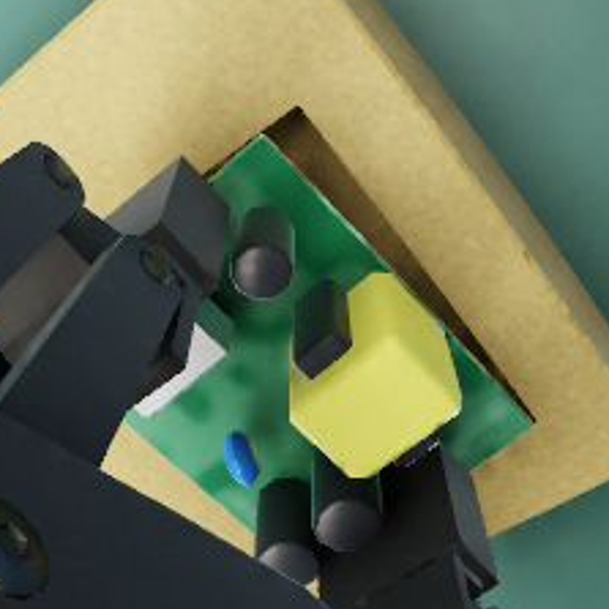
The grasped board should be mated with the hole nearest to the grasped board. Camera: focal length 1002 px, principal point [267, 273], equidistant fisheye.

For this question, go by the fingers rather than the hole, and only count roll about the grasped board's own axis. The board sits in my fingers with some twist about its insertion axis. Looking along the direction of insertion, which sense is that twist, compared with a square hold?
Counterclockwise
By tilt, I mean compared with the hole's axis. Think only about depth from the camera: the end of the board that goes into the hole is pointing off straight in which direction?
Away from the camera
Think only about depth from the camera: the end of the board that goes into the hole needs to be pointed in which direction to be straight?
Toward the camera
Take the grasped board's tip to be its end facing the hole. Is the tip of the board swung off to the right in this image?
No.
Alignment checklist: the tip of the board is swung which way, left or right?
left
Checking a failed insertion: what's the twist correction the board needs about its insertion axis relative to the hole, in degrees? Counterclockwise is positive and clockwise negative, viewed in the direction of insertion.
-4°
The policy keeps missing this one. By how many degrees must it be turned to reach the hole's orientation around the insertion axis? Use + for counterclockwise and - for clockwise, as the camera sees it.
-4°
